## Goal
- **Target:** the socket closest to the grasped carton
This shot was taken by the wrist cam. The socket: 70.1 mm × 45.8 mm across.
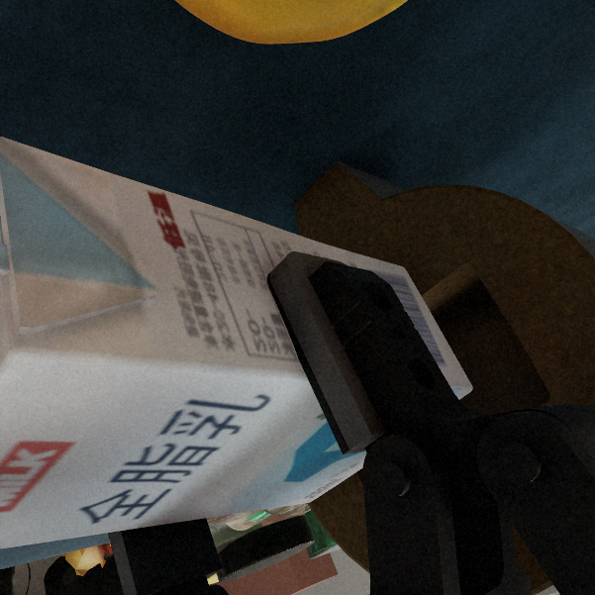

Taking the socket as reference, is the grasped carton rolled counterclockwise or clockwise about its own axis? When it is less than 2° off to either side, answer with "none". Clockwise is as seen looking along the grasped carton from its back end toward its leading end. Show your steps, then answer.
Across its leading end, its midline runs from (330, 330) to (386, 453)
Matched to the socket, that would run from (332, 328) to (383, 455)
So it's rolled about 3° counterclockwise
So: counterclockwise

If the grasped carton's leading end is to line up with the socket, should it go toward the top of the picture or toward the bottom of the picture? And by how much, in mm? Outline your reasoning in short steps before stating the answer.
Leading end at (356, 388), socket at (416, 386)
Gap along the axis ≈ 22.0 mm
Pushed straight in, it lands at (399, 385)
Its miss has a component of 2.1 px toward the top of the picture
Scale that way ≈ 3.27 px/mm
Offset = 2.1 / 3.27 = 0.6 mm
So: down, 0.6 mm

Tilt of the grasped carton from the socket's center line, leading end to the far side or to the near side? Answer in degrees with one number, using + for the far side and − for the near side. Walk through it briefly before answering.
If it were straight, the grasped carton would be seen about 38° from end-on
It's seen about 39° from end-on
Its back end leans 39 - 38 = 1° to the far side, so its leading end points to the near side
So: -1

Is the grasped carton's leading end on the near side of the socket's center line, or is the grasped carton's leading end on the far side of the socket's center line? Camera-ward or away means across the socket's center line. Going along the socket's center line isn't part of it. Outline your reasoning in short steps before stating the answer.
Leading end at (356, 388), socket at (416, 386)
Gap along the axis ≈ 22.0 mm
Pushed straight in, it lands at (399, 385)
Its miss has a component of 17.1 px to the far side
Scale that way ≈ 2.74 px/mm
Offset = 17.1 / 2.74 = 6.2 mm
So: far side
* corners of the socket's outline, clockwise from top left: (315, 376), (469, 259), (556, 400), (368, 502)
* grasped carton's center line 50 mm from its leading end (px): (216, 380)
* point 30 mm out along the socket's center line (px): (356, 390)
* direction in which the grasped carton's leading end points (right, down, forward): [0.68, 0.15, 0.72]
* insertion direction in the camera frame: [0.66, 0.08, 0.74]
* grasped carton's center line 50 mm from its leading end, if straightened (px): (218, 397)
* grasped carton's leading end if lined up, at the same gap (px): (374, 389)
